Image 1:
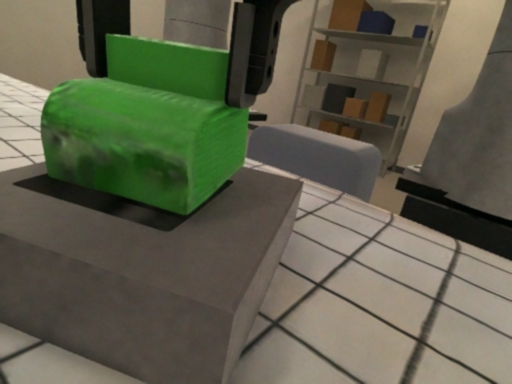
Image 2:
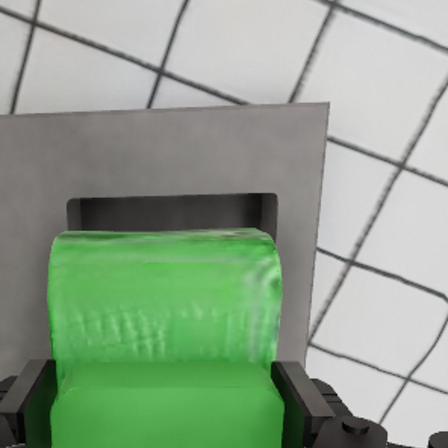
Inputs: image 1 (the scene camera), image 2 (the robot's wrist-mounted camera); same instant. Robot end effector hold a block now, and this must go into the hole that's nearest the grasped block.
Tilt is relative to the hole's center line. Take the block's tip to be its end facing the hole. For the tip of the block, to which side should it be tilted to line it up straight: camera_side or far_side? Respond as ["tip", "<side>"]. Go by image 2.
["tip", "camera_side"]
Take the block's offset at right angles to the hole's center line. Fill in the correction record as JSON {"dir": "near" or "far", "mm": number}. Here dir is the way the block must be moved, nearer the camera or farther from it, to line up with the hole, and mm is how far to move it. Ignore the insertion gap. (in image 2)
{"dir": "near", "mm": 8.1}
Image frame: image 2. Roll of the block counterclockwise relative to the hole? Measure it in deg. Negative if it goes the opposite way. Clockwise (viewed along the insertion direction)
-0.9
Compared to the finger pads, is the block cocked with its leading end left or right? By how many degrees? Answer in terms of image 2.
Left, 0.6°
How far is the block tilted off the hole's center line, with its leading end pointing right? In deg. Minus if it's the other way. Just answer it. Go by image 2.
-0.8
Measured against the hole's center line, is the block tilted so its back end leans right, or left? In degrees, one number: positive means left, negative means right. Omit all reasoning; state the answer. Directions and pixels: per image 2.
-0.8
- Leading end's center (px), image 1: x=159, y=170
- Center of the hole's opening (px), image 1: x=140, y=182
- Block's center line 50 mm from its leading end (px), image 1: x=160, y=56
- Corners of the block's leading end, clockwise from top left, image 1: x=46, y=177, x=141, y=141, x=245, y=166, x=188, y=218
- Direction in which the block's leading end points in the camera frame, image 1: [-0.13, 0.90, 0.42]
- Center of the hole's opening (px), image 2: x=171, y=296
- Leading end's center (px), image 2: x=159, y=322
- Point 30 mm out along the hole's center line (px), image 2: x=172, y=327
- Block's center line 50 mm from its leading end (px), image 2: x=160, y=375
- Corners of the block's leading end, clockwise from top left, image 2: x=61, y=230, x=258, y=227, x=249, y=407, x=71, y=407
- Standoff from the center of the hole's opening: 4.6 mm
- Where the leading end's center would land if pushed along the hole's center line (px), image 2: x=159, y=318
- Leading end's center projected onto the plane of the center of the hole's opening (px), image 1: x=158, y=180
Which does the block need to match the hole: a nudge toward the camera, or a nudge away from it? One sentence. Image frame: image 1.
It needs a nudge toward the camera.
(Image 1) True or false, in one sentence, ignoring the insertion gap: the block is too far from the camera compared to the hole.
True, it is too far from the camera.
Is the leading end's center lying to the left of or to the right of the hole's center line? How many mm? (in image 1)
Right, 7.8 mm
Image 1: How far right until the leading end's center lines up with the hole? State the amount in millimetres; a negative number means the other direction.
-7.8
